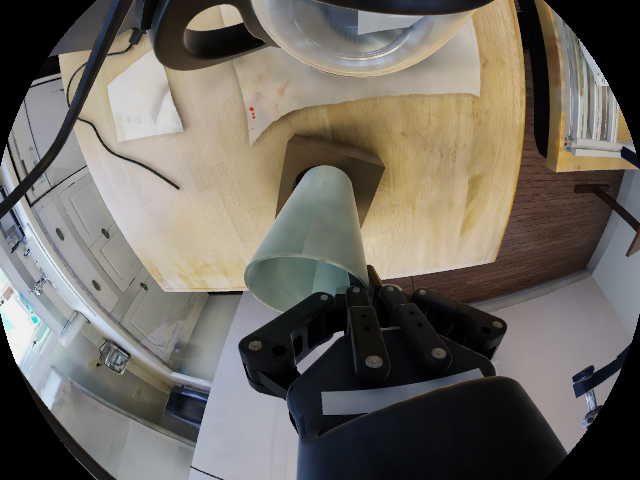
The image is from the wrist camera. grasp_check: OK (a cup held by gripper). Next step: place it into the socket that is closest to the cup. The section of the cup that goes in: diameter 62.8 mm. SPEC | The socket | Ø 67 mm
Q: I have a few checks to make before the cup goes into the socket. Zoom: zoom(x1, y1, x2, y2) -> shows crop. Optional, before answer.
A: zoom(220, 80, 470, 330)
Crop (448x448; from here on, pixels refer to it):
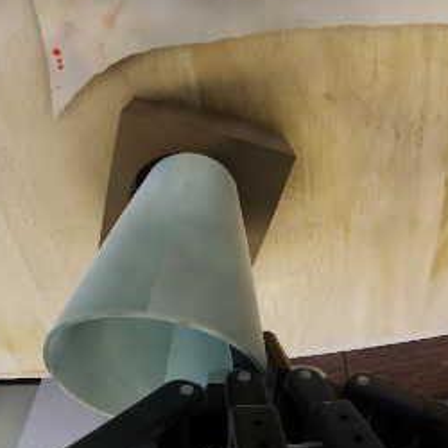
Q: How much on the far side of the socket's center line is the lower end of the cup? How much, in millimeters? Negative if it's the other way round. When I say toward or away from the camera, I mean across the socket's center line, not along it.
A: -13.5
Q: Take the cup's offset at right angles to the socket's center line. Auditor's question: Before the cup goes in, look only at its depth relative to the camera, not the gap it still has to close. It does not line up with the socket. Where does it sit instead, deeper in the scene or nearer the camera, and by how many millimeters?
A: Nearer the camera, 13.5 mm
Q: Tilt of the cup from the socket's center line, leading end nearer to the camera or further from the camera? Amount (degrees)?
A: 10.2° nearer
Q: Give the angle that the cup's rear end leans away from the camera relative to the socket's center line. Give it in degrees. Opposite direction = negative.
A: 10.2
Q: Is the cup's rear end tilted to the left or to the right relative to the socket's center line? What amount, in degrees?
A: 2.9° left
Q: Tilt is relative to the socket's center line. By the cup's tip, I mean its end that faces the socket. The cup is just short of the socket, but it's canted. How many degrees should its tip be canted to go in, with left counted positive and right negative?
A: +2.9°
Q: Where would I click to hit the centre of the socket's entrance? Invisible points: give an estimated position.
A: (180, 203)
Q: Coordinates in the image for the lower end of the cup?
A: (190, 192)
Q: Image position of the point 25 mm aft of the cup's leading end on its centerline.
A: (185, 218)
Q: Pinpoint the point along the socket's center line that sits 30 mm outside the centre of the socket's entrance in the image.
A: (177, 226)
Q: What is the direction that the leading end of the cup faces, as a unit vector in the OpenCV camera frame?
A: [0.13, -0.73, 0.67]
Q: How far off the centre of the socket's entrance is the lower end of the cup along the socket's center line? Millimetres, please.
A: Hard to tell from this far: about 1 to 28 mm. A closer look would settle it.
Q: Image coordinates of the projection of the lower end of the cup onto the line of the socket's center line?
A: (179, 211)
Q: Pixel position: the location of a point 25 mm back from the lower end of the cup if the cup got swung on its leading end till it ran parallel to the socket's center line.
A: (189, 211)
